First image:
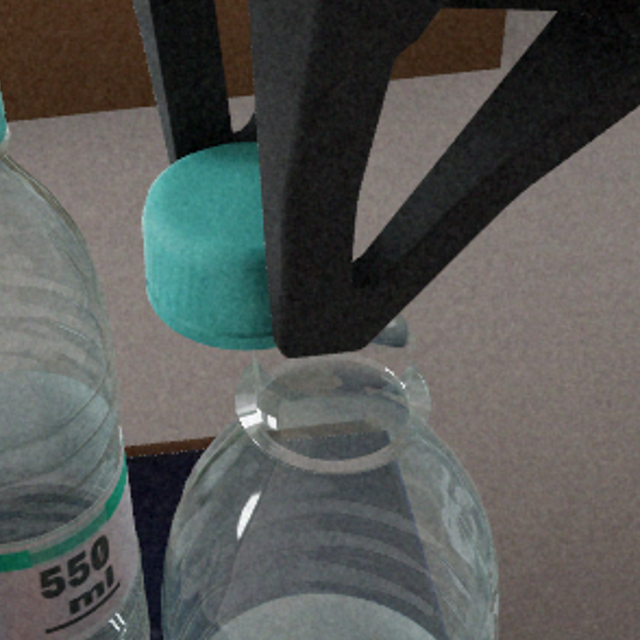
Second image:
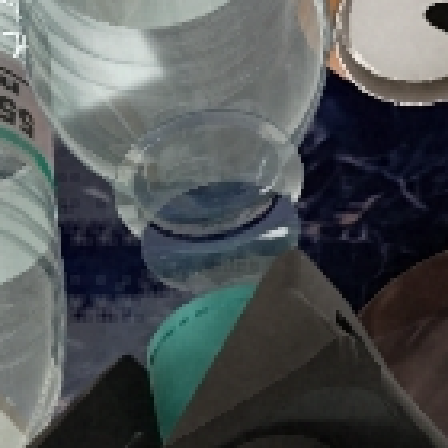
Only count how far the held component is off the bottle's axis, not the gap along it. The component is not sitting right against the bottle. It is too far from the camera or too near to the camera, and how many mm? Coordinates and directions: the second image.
Too far from the camera, by 13.2 mm.
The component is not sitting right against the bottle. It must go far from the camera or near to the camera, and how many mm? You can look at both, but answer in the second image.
Near to the camera, by 13.2 mm.
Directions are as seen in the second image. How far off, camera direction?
13.2 mm too far from the camera.
